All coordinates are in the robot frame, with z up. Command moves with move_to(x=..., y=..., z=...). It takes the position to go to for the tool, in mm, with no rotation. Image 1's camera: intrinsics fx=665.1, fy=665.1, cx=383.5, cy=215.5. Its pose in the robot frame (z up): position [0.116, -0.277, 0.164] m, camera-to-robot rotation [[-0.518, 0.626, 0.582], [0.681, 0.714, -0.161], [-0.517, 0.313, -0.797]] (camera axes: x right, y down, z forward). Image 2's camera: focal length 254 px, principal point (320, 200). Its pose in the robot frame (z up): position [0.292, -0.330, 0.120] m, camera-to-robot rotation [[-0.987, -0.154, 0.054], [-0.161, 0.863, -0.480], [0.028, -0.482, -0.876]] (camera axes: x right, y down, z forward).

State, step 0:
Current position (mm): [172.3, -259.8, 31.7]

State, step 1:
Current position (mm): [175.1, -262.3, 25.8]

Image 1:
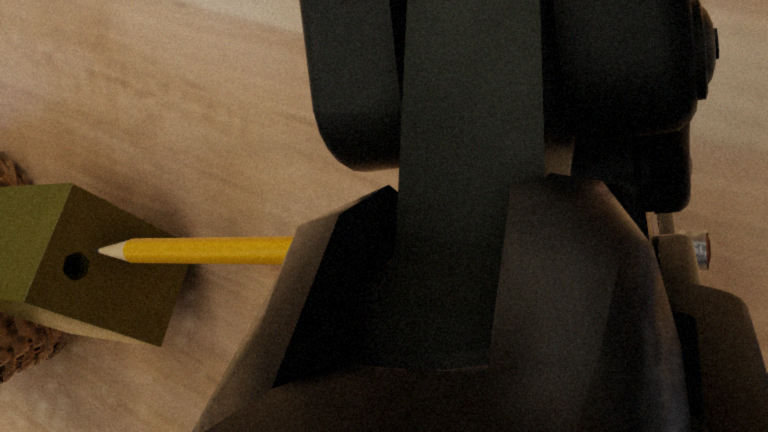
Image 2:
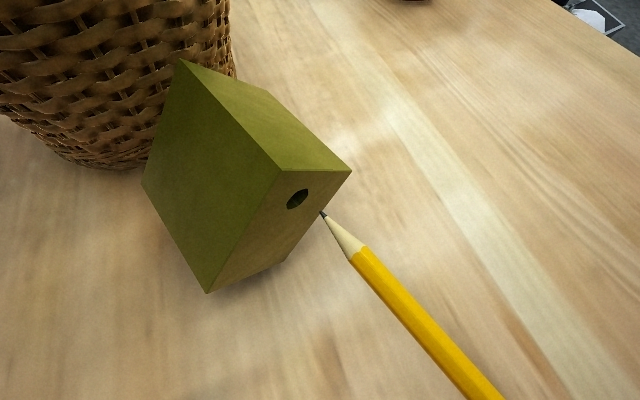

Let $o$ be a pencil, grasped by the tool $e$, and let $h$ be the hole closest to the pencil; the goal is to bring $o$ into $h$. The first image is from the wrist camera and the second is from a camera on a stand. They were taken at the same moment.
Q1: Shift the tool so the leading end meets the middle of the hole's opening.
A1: move_to(x=182.5, y=-263.3, z=29.6)
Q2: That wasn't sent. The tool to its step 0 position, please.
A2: move_to(x=172.3, y=-259.8, z=31.7)
